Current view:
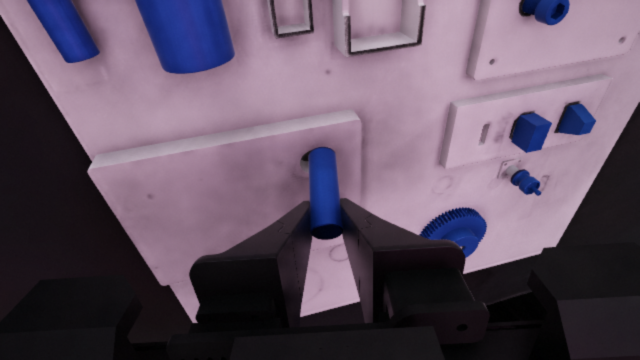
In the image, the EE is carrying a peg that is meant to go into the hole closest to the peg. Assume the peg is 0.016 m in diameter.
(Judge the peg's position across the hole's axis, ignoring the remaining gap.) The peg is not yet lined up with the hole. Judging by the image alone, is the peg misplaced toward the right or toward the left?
Toward the right

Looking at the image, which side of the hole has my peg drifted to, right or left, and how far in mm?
Right, 5.9 mm

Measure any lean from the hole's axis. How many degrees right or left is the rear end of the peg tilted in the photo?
15° left.

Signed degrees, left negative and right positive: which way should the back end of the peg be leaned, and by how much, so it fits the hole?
+15°

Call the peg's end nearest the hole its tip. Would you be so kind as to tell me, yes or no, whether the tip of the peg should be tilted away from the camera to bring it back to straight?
Yes

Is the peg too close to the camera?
Yes.
